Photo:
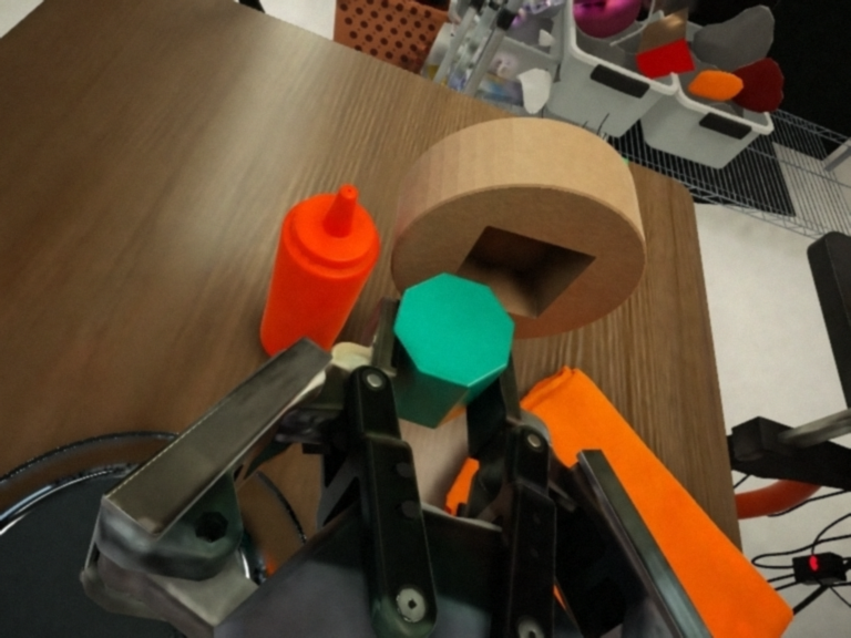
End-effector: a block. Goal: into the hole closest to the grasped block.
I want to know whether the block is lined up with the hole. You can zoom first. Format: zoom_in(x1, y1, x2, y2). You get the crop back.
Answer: zoom_in(250, 80, 720, 550)
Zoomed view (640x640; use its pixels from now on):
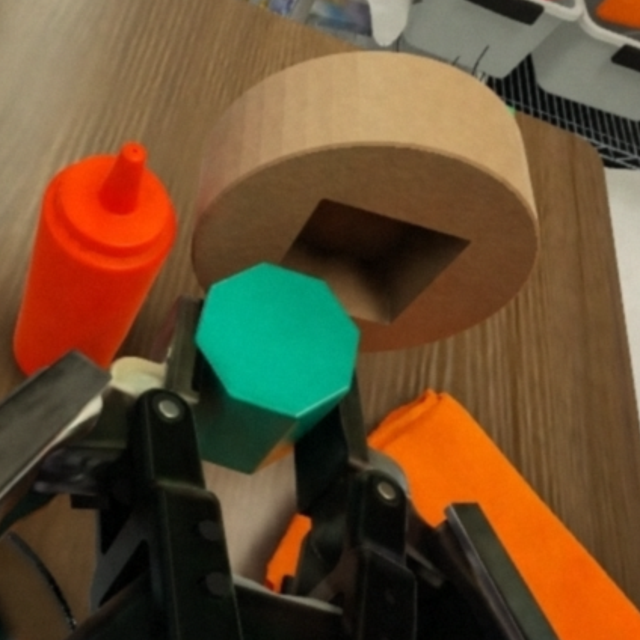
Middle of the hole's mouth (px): (359, 268)
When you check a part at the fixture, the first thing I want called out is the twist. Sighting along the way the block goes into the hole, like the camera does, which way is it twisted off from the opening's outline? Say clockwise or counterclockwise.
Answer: counterclockwise
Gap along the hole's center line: 1.57 cm
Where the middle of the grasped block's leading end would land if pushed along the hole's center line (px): (274, 264)
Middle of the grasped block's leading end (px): (271, 311)
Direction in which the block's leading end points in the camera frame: [0.19, -0.83, 0.53]
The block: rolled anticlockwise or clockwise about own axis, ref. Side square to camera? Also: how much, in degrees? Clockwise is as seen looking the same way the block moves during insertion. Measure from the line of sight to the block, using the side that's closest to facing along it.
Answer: Clockwise, 10.3 degrees
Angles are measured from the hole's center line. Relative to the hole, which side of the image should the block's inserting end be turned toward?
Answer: Left
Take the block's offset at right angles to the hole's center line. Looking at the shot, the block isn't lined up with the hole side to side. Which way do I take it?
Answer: Right
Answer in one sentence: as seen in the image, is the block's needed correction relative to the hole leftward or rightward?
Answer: Its needed correction is rightward.
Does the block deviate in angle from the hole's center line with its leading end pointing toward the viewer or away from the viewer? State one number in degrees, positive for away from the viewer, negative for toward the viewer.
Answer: 1.0
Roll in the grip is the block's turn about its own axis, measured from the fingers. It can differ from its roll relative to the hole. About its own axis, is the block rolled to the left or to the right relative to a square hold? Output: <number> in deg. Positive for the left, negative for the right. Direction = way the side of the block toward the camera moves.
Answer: 9.9
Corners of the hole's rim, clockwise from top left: (322, 197), (472, 241), (389, 325), (259, 292)
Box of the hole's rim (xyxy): [259, 197, 472, 325]
